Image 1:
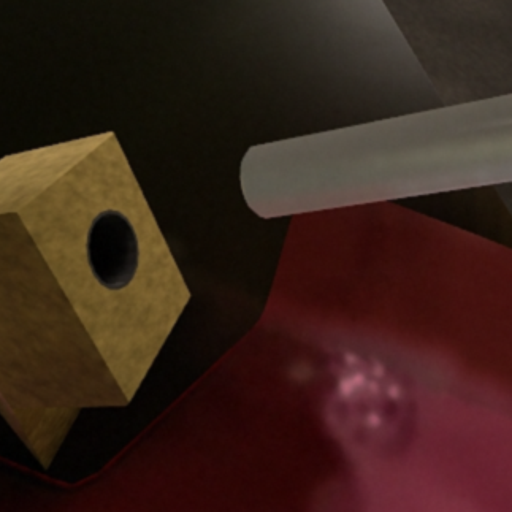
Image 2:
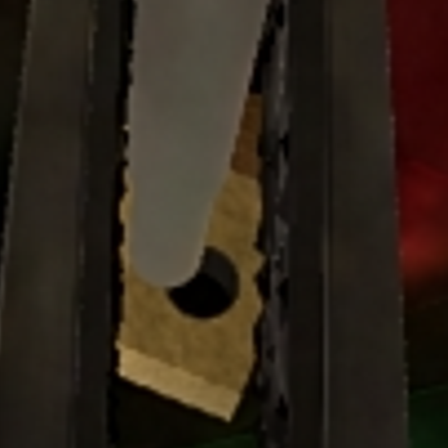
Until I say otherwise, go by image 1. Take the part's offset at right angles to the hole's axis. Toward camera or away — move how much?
2.7 mm toward the camera.
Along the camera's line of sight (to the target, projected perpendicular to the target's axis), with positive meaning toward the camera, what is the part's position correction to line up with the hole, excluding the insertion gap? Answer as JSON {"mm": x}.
{"mm": 2.7}
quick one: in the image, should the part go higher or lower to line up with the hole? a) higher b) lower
b
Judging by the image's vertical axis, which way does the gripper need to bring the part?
Down
